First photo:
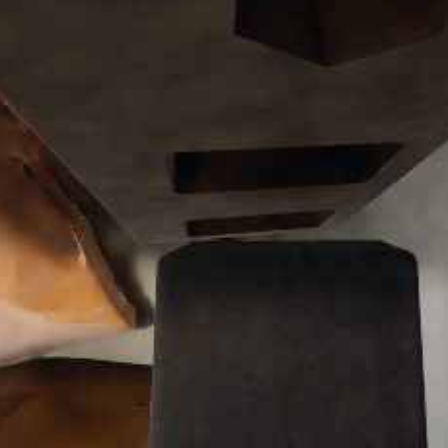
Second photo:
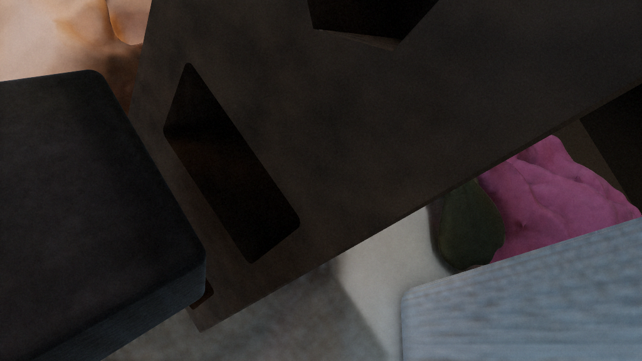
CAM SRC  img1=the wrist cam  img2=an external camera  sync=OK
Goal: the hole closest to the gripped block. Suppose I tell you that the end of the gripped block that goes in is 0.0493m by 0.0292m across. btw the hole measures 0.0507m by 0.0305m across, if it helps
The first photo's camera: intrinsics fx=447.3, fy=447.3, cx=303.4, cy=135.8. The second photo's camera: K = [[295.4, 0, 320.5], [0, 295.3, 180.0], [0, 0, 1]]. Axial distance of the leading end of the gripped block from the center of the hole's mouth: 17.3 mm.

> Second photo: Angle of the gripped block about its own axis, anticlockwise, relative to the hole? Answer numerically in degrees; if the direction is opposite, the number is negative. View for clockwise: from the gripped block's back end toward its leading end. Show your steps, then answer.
Across its leading end, its midline runs from (114, 112) to (210, 277)
Matched to the hole, that would run from (112, 103) to (209, 280)
So it's rolled about 8° anticlockwise
Answer: 8
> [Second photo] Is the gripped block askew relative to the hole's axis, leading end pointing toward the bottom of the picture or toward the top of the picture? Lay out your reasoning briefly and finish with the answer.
Leading end at (158, 186)
20 mm back along its center line: (47, 227)
If it were straight, that would be at (44, 224)
The difference has a component of 4.5 px toward the bottom of the picture
At about 5.58 px/mm, that's 4.5 / 5.58 = 0.8 mm
Its back end leans asin(0.8 / 20) = 2° that way, so its leading end points toward the top of the picture
Answer: up
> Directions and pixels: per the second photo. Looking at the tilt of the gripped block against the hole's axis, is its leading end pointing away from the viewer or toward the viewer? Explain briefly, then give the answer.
If it were straight, the gripped block would be seen about 69° from end-on
It's seen about 83° from end-on
Its back end leans 83 - 69 = 14° away from the viewer, so its leading end points toward the viewer
Answer: toward
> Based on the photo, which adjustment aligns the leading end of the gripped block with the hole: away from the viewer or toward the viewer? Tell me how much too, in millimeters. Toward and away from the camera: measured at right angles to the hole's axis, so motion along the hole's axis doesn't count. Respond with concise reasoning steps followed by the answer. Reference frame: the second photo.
The second photo: leading end at (158, 186), hole at (221, 170)
The first photo: leading end at (288, 244), hole at (282, 170)
Let g be the gap along the axis, d the offset away from the second photo's camera, and s the offset downward in the second photo
s ≈ -1.1 mm
In the second photo it looks 14.1 mm out along the axis: 0.85 g + 0.53 d = 14.1
In the first photo it looks -0.4 mm across the axis (right is positive): -0.54 d + 0.84 s = -0.4
Solving: g = 17.2 mm, d = -1.0 mm
Answer: away, 1.0 mm
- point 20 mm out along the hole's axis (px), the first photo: (291, 258)
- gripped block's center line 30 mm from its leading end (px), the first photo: (288, 394)
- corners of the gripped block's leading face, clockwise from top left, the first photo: (155, 253), (186, 241), (383, 238), (418, 249)
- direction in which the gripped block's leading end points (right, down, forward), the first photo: [-0.01, -0.99, 0.15]
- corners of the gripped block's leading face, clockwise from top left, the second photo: (99, 64), (213, 253), (208, 293), (125, 147)
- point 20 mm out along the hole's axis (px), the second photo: (146, 196)
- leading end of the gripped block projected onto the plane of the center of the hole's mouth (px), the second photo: (221, 165)
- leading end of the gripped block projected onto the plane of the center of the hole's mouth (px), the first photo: (280, 168)
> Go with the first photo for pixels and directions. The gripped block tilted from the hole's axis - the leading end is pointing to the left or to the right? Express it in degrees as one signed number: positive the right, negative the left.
6
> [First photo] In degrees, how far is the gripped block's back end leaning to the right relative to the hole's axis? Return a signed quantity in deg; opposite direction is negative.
-6
